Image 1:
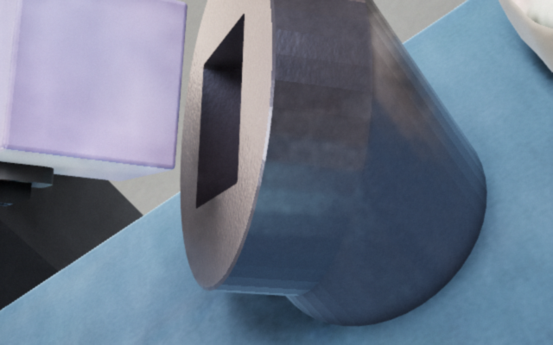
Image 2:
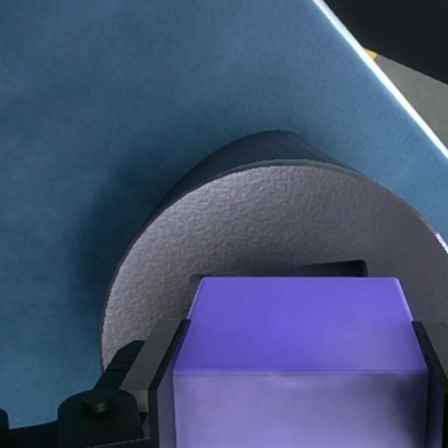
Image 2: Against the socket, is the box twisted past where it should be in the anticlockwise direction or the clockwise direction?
clockwise
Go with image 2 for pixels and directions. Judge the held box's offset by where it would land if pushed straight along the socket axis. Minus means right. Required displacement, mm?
4.2 mm
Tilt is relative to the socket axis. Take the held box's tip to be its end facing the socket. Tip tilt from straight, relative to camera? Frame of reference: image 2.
10° toward the camera.
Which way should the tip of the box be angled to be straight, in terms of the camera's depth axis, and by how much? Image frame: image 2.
Away from the camera, 10°
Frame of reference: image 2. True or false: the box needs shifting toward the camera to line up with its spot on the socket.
False
